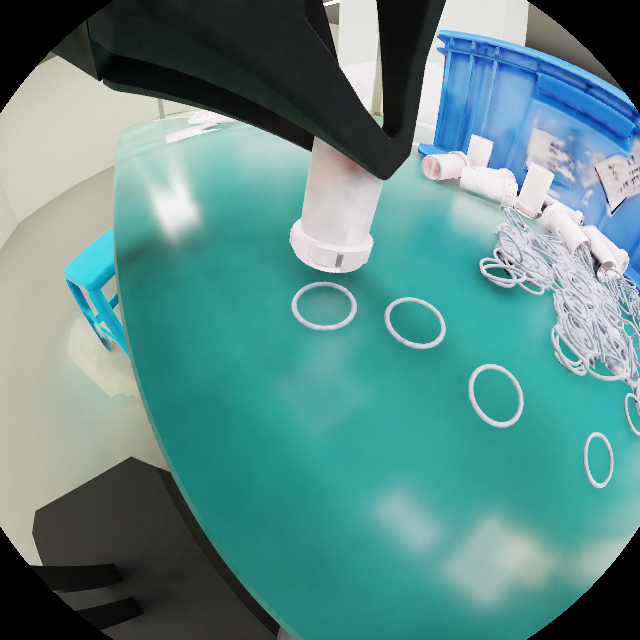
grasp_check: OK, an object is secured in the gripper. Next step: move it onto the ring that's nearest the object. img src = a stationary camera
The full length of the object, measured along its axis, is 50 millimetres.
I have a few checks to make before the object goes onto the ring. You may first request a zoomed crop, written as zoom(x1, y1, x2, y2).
zoom(210, 130, 450, 370)
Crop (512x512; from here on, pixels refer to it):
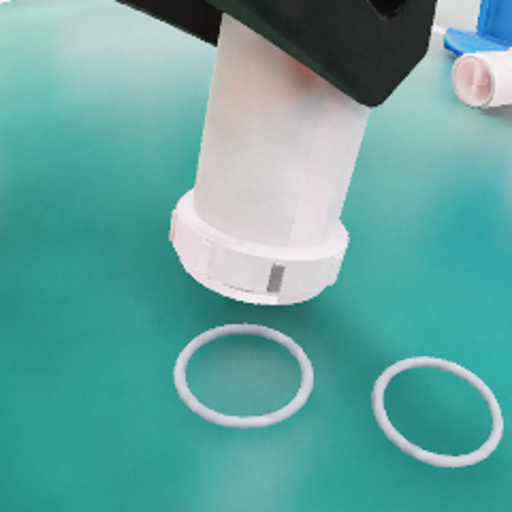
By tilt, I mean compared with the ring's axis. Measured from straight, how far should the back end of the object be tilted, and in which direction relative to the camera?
7°, toward the camera
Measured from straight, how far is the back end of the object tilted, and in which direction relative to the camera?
7°, away from the camera
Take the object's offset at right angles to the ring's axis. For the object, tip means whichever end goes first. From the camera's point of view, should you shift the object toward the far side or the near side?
The near side
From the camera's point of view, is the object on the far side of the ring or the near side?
The far side
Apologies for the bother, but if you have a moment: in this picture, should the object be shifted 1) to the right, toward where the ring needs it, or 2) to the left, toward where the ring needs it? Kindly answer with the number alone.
2
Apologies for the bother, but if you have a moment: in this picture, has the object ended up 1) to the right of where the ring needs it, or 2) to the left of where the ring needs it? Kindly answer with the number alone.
1
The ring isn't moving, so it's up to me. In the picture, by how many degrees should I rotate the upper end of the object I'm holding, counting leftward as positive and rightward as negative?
8°
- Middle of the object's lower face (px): x=253, y=266
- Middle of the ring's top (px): x=244, y=369
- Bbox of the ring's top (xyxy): [174, 322, 313, 424]
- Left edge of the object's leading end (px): x=179, y=254
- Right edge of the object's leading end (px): x=325, y=279
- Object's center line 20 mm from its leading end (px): x=275, y=162
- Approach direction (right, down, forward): [-0.02, 0.64, 0.77]
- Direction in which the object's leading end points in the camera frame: [-0.17, 0.72, 0.68]
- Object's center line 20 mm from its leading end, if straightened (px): x=258, y=166
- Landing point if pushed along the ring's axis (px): x=251, y=310
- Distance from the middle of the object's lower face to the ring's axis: 15.7 mm
